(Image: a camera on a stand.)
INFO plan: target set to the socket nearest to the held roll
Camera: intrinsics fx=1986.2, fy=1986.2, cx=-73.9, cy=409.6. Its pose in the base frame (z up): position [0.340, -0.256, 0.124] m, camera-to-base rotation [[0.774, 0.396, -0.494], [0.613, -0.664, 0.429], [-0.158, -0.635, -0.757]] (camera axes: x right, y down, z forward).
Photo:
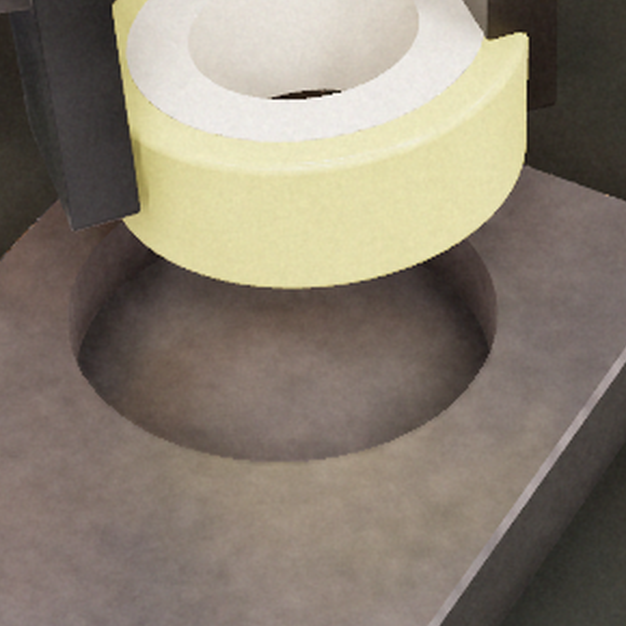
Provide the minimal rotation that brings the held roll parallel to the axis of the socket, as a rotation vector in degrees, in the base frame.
[-1, 4, 0]
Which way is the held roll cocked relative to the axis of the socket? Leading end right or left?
Right
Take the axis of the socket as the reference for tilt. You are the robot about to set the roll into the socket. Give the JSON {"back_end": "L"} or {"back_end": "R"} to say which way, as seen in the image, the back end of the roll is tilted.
{"back_end": "L"}
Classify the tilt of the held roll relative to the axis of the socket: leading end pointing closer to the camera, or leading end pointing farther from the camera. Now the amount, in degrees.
Closer, 1°
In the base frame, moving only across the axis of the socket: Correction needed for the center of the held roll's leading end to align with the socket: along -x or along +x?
+x
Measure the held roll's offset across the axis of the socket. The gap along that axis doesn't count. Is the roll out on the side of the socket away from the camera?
Yes
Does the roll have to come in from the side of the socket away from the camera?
Yes
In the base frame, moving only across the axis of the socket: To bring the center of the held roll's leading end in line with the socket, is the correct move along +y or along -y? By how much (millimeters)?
-y, 10.3 mm
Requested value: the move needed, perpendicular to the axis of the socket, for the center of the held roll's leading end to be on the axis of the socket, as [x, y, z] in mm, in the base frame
[2.0, -10.3, 0.0]
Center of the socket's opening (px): (277, 307)
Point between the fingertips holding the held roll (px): (290, 131)
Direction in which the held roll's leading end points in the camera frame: [0.23, 0.65, 0.73]
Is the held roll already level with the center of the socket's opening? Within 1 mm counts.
No
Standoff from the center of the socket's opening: 12.8 mm
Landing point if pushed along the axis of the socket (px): (312, 240)
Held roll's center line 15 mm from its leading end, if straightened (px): (309, 44)
